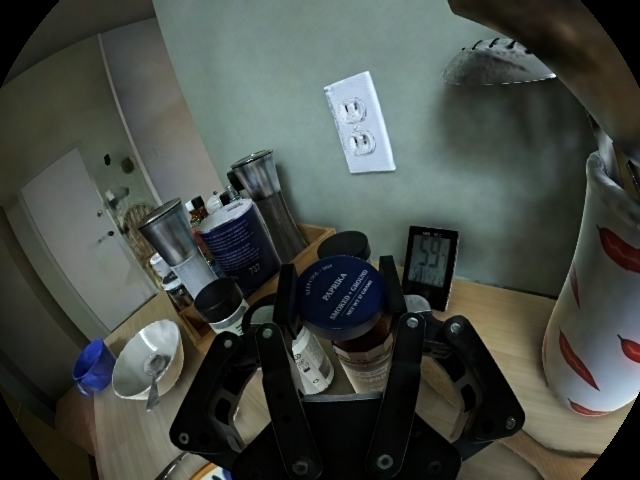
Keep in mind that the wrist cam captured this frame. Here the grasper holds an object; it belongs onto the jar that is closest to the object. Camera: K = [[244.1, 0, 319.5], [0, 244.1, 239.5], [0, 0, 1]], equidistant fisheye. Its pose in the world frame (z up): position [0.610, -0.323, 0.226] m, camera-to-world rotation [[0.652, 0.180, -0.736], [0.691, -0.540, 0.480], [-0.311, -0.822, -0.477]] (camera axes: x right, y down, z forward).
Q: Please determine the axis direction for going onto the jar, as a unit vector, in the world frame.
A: [0.00, 0.00, -1.00]

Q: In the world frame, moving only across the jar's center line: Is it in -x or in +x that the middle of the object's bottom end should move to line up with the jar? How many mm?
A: 4.8 mm +x

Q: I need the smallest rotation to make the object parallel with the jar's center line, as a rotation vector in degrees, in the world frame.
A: [0, -16, 0]

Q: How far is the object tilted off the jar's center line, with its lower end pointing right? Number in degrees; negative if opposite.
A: -9

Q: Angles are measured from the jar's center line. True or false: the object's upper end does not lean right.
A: false

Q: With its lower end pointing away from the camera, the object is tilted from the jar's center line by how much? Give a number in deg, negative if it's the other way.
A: 14

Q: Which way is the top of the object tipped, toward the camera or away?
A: toward
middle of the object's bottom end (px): x=340, y=301
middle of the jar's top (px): x=360, y=324
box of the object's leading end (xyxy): [297, 269, 383, 340]
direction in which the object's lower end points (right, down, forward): [0.12, 0.74, 0.66]
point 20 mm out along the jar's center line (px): x=353, y=303
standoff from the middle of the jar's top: 24.3 mm
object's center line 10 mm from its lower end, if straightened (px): x=335, y=289
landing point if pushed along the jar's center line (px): x=349, y=326
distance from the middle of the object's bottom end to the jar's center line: 7.1 mm
